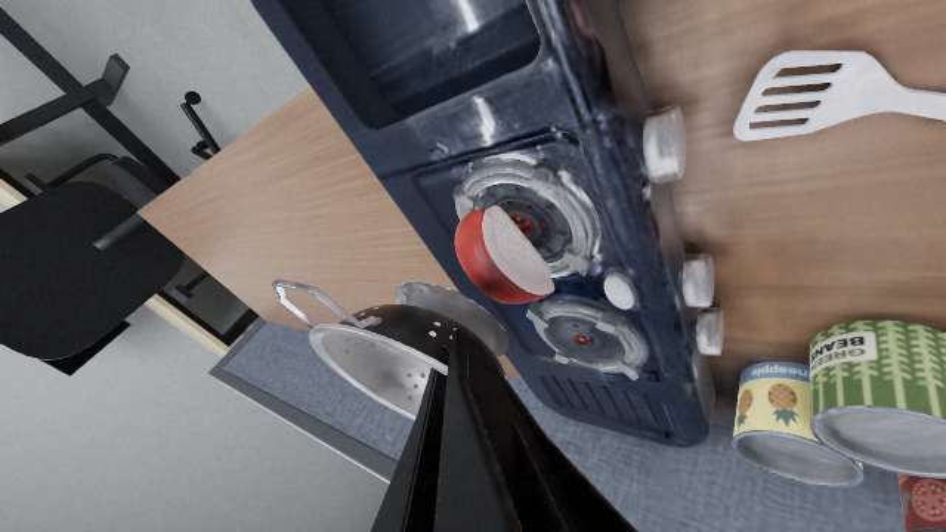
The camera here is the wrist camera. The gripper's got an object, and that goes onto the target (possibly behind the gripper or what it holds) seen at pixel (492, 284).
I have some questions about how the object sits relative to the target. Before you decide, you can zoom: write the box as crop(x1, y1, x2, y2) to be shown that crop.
crop(360, 260, 550, 450)
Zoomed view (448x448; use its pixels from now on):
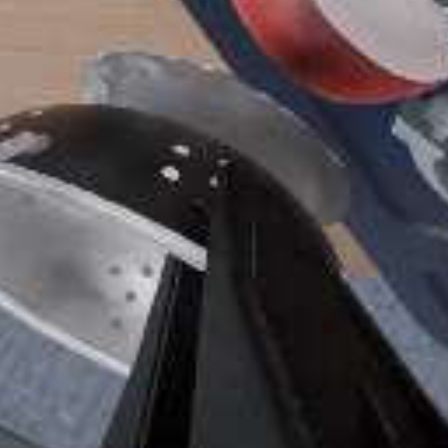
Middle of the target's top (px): (311, 57)
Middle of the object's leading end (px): (212, 144)
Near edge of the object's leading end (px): (247, 81)
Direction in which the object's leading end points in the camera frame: [0.39, -0.74, 0.55]
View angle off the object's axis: 65.4 degrees
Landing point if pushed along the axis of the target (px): (270, 53)
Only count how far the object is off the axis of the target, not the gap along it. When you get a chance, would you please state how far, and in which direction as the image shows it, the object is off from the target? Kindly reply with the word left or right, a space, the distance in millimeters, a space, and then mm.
left 8.1 mm
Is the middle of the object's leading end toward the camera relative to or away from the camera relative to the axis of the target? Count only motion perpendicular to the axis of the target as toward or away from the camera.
Away
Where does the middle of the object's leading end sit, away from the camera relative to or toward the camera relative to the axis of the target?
Away
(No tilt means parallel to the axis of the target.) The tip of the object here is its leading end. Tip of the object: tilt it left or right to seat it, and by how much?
Right by 4.3°
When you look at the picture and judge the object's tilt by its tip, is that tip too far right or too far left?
The tip is too far left.
